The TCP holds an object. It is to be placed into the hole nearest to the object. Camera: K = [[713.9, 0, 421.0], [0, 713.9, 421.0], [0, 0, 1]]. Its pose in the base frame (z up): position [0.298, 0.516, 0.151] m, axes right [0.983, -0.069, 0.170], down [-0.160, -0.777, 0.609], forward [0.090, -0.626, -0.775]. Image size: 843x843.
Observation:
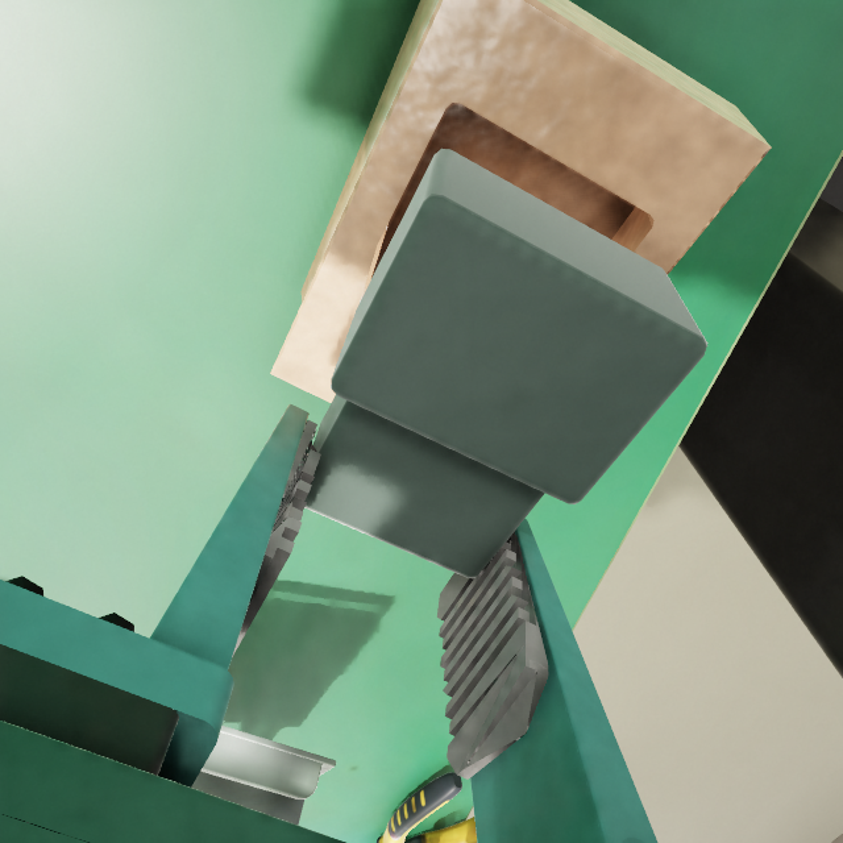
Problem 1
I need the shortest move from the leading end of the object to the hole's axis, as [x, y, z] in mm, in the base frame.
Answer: [-0.6, -0.5, -0.2]
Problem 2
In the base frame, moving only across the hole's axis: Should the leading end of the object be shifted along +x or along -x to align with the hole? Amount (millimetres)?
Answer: 0.6 mm -x
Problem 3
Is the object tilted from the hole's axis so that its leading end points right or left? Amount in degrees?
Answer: 3.2° left
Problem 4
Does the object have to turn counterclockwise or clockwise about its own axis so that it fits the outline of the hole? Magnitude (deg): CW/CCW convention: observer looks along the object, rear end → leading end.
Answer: 0.1° clockwise
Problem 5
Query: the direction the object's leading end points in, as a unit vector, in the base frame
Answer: [0.23, -0.11, -0.97]
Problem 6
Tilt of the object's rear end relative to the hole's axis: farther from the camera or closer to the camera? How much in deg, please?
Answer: 4.6° closer
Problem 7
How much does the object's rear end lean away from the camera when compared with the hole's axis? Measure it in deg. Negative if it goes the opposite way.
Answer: -4.6
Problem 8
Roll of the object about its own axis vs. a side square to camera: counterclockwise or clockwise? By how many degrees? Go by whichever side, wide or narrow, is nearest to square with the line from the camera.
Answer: 27.7° clockwise
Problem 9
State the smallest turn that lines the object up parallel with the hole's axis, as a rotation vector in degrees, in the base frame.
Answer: [4, -4, 1]
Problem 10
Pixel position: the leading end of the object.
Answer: [470, 350]
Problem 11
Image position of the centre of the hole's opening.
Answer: [477, 288]
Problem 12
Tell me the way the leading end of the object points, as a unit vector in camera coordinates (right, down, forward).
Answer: [0.07, -0.54, 0.84]
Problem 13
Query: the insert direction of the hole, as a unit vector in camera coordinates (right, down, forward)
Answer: [0.13, -0.60, 0.79]
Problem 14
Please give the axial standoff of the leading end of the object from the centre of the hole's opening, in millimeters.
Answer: 27.7
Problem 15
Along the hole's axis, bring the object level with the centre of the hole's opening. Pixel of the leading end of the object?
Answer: [480, 286]
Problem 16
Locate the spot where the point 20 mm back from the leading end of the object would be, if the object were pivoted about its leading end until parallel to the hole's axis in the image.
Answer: [460, 411]
